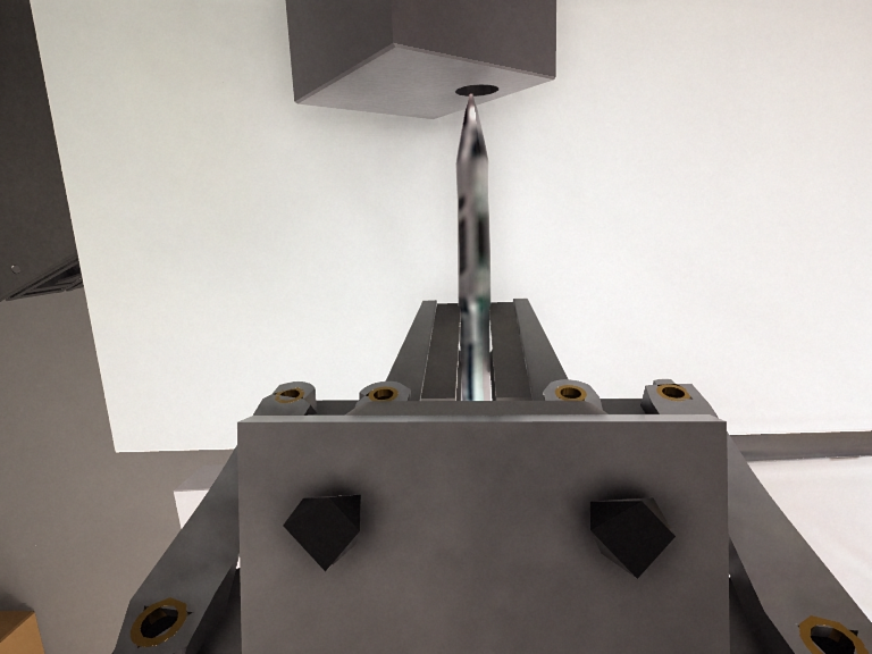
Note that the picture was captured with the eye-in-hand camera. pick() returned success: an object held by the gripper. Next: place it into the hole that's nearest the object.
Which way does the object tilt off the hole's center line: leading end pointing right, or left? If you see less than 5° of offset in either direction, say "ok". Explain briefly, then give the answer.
Leading end at (471, 94)
50 mm back along its center line: (473, 267)
If it were straight, that would be at (475, 266)
The difference has a component of 1.8 px left
At about 3.24 px/mm, that's 1.8 / 3.24 = 0.6 mm
Its rear end leans asin(0.6 / 50) = 1° that way, so its leading end points right
Answer: ok
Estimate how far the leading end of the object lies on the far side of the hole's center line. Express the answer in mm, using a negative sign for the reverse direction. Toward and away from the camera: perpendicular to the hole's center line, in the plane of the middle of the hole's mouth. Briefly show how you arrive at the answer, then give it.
Leading end at (471, 94), hole at (476, 90)
Gap along the axis ≈ 0.1 mm
Pushed straight in, it lands at (471, 94)
Its miss has a component of 3.0 px away from the camera
Scale that way ≈ 0.9 px/mm
Offset = 3.0 / 0.9 = 3.3 mm
Answer: 3.3
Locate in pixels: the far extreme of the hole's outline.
(476, 96)
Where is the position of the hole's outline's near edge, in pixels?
(476, 84)
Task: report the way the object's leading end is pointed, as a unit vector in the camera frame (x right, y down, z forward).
[-0.03, -0.98, -0.19]
